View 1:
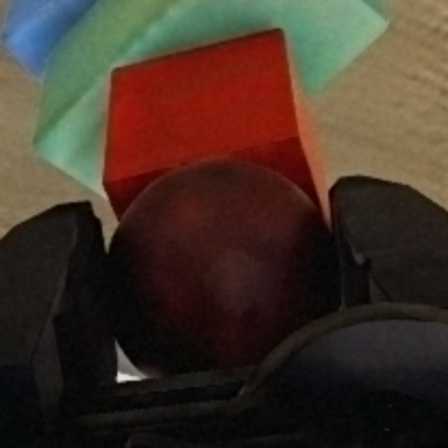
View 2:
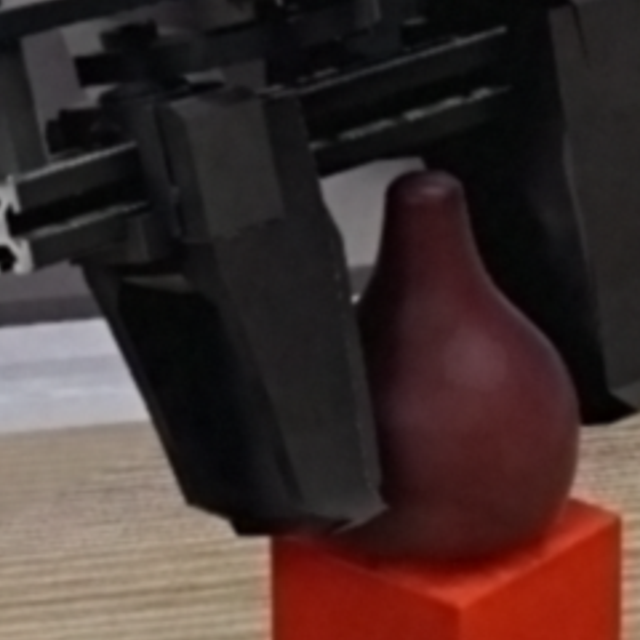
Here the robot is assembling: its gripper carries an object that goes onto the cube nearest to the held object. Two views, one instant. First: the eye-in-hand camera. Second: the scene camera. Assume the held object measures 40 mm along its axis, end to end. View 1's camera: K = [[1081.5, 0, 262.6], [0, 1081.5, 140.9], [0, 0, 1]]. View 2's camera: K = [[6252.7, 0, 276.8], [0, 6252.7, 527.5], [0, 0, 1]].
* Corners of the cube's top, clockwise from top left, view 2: (260, 532), (426, 444), (626, 512), (461, 605)
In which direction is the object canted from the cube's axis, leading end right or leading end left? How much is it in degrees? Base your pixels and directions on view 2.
Right, 2°
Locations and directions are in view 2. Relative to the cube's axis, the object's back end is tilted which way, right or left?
Left
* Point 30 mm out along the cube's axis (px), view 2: (442, 276)
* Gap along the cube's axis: 1.6 mm
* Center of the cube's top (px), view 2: (443, 522)
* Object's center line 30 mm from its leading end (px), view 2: (427, 258)
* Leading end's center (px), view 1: (220, 239)
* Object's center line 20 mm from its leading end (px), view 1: (226, 336)
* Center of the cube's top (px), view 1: (224, 232)
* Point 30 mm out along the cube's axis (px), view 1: (233, 396)
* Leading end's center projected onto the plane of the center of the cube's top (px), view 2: (438, 523)
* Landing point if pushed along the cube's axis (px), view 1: (220, 231)
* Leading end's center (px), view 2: (438, 510)
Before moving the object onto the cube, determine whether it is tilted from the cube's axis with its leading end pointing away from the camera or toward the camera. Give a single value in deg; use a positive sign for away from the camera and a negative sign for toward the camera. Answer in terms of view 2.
-4
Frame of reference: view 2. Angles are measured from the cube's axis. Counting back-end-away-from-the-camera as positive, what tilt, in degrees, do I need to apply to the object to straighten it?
-4 degrees
